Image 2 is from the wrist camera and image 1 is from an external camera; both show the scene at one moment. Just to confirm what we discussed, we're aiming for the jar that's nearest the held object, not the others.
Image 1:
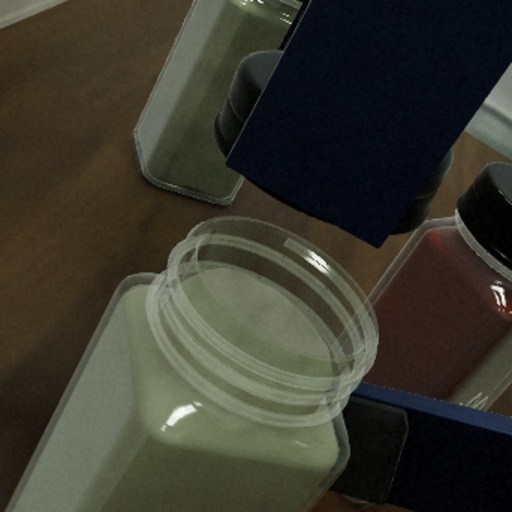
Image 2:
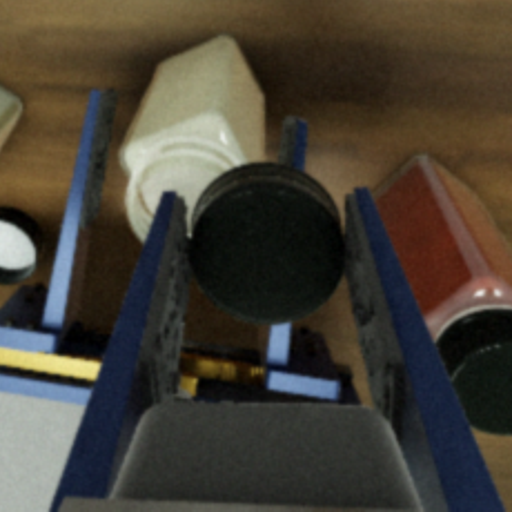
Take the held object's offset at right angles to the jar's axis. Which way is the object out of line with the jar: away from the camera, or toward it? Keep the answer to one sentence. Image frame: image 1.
It is out of line away from the camera.
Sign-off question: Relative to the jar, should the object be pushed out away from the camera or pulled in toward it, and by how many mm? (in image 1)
In toward the camera, 23.4 mm
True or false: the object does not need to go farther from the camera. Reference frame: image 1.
True
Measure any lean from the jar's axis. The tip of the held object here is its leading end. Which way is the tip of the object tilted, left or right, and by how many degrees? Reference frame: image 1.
Right, 7 degrees
